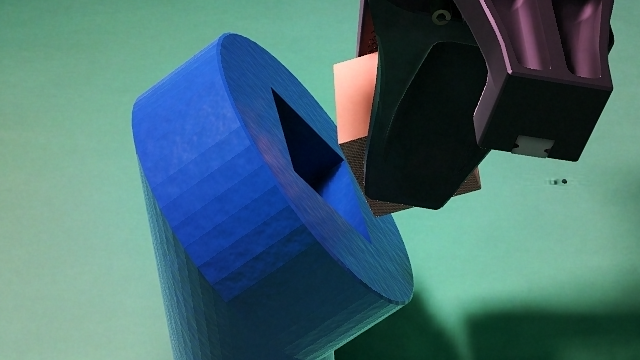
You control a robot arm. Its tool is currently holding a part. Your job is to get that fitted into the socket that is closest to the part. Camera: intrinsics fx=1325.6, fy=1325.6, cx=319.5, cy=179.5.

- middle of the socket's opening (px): (320, 165)
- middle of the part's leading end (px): (353, 141)
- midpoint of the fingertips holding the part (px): (394, 144)
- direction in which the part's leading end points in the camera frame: [-0.94, 0.26, 0.22]
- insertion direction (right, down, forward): [-0.80, 0.55, 0.26]
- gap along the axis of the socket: 10.3 mm
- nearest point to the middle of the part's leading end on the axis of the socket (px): (351, 143)
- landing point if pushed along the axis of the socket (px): (322, 162)
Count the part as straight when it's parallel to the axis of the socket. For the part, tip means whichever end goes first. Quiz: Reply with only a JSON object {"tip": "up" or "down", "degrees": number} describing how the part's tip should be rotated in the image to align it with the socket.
{"tip": "down", "degrees": 18}
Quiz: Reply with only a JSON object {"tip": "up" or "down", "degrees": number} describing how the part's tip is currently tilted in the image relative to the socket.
{"tip": "up", "degrees": 18}
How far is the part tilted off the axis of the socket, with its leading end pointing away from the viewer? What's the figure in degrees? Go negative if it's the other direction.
-1
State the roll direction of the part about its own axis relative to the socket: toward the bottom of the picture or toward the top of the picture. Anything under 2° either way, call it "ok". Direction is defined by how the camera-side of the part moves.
ok
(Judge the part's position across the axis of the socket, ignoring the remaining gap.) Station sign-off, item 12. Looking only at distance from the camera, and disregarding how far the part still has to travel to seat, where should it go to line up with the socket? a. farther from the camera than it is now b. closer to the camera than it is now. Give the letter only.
b
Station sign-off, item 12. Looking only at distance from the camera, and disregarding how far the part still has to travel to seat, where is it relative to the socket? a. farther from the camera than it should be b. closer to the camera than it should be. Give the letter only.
a
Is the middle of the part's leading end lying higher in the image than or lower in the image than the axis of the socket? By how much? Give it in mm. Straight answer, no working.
0.3 mm higher
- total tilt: 18°
